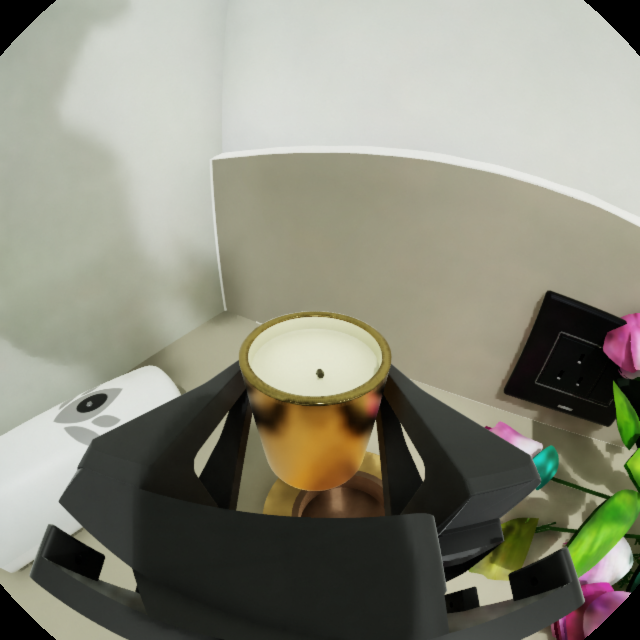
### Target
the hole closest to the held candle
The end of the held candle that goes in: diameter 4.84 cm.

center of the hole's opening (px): (348, 515)
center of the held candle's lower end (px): (315, 450)
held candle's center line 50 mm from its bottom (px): (315, 374)
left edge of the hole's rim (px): (299, 509)
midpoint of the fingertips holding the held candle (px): (315, 368)
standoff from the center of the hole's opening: 27.4 mm
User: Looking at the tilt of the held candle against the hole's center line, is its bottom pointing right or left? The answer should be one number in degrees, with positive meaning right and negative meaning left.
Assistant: 1
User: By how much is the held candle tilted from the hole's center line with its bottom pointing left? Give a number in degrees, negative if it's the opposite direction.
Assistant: -1
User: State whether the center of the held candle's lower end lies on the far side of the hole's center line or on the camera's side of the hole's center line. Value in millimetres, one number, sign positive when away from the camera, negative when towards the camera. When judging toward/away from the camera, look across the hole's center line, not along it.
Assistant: 22.0
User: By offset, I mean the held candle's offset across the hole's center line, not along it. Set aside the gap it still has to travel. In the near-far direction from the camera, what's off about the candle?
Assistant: It's too far from the camera.
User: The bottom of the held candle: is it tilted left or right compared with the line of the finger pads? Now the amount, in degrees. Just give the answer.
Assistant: right, 1 degree
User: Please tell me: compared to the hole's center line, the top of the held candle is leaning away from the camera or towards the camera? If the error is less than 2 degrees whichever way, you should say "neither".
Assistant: neither
